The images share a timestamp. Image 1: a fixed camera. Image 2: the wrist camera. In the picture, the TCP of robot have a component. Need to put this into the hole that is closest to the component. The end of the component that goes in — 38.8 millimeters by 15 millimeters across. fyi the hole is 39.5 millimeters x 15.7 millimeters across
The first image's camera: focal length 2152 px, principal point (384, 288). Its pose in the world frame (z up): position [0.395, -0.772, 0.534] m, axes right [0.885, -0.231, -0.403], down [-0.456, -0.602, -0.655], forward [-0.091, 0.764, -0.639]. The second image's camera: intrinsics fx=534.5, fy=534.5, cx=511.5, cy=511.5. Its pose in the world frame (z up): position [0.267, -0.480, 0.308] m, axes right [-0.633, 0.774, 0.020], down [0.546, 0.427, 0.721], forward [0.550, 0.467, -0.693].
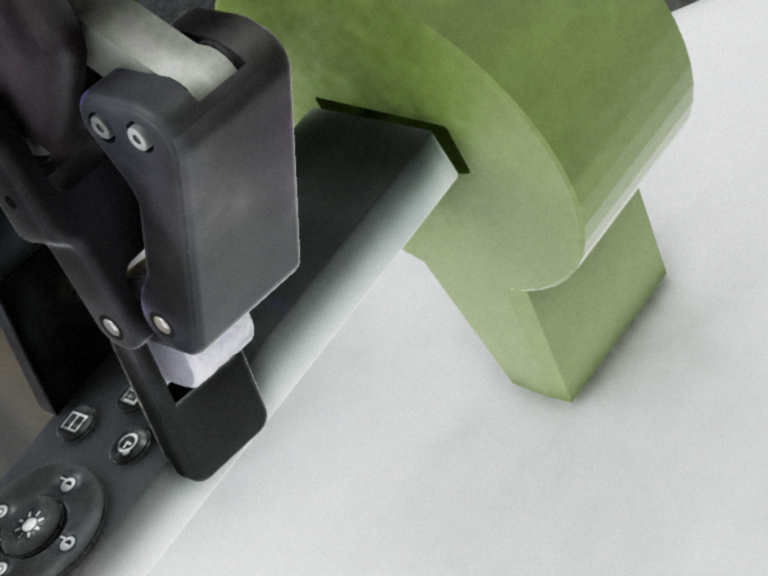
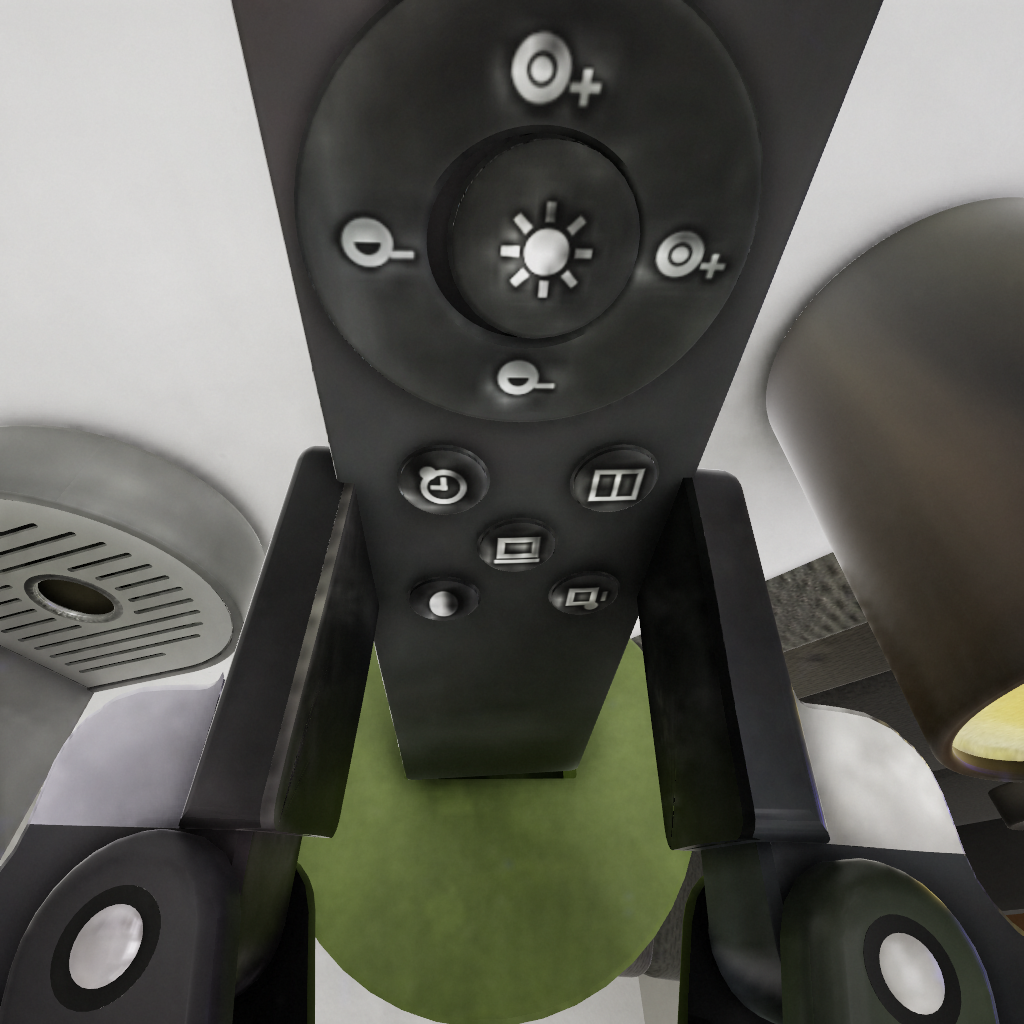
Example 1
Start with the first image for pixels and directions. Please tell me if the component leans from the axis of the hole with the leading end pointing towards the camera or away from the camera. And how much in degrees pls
Towards, 1.2°
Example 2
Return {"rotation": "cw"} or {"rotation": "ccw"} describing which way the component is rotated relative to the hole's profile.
{"rotation": "ccw"}
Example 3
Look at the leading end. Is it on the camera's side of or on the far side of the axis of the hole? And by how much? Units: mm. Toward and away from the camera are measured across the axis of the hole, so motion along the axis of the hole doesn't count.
Camera's side, 0.2 mm
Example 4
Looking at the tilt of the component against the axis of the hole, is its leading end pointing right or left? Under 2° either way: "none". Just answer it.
none
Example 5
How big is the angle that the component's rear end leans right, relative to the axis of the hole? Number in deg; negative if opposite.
+0.6
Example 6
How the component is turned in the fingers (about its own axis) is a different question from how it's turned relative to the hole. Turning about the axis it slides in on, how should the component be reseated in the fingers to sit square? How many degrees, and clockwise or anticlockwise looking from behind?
5.1 degrees clockwise
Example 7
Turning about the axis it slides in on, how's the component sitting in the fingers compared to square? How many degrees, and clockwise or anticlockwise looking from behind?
5.1 degrees anticlockwise
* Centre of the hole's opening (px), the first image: (392, 137)
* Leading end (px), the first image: (386, 141)
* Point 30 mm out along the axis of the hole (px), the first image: (310, 236)
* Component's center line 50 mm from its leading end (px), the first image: (247, 313)
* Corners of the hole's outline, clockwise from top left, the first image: (313, 96), (445, 126), (474, 178), (343, 146)
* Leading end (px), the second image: (491, 742)
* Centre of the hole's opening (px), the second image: (491, 743)
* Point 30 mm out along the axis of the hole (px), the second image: (495, 685)
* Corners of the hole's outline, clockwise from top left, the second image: (410, 711), (570, 711), (577, 778), (403, 779)
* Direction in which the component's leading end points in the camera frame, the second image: [-0.06, 0.71, 0.70]
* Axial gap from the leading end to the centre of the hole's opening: 1.8 mm
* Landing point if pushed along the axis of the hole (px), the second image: (491, 745)
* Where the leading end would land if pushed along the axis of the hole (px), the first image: (391, 135)
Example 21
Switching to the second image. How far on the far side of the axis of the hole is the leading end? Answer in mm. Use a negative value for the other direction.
-0.5
